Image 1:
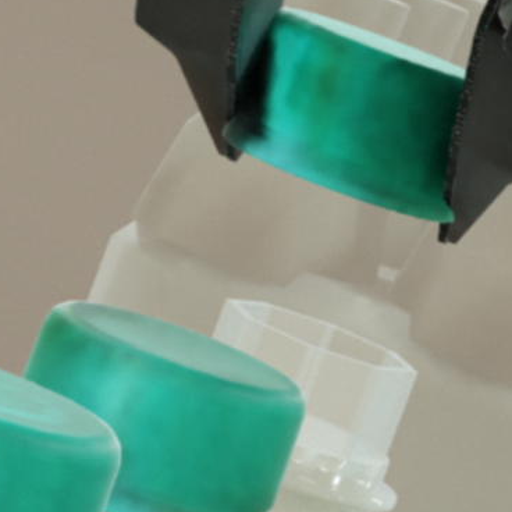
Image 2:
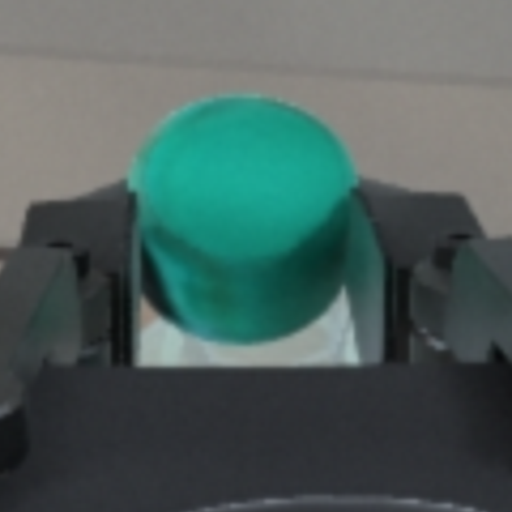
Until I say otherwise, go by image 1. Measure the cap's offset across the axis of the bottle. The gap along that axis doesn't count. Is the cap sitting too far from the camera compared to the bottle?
No

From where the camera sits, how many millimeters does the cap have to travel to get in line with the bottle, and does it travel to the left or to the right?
5.0 mm, to the right

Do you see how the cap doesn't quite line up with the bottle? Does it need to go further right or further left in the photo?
It needs to go further right.

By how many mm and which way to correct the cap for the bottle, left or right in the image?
5.0 mm right
